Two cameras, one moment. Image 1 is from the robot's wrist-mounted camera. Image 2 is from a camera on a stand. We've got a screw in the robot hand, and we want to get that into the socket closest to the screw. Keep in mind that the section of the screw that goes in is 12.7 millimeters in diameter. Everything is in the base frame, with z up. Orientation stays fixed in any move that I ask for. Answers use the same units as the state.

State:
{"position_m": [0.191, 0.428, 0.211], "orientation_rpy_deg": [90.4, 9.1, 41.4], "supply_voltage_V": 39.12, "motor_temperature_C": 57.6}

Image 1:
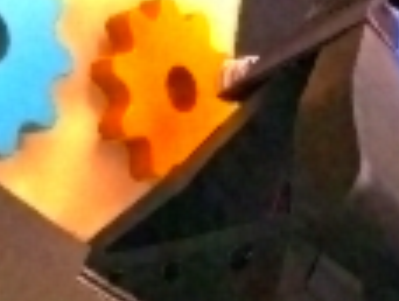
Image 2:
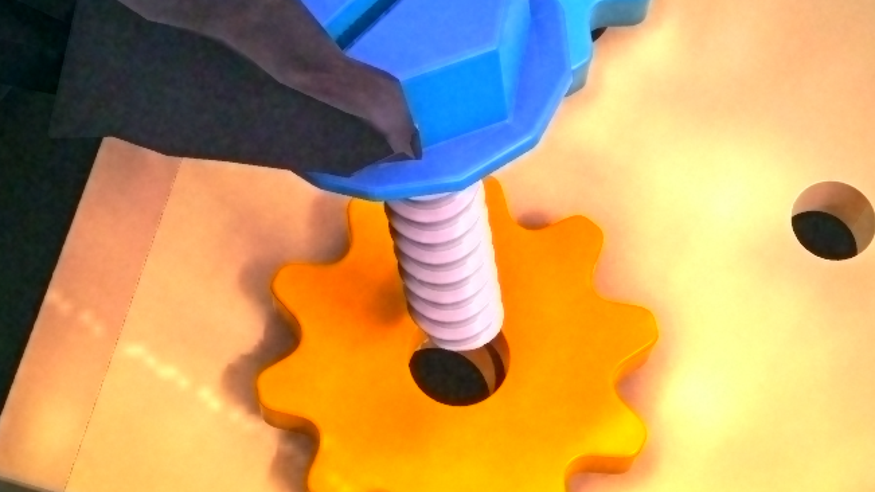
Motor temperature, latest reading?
57.6 C

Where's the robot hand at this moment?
[0.191, 0.428, 0.211]
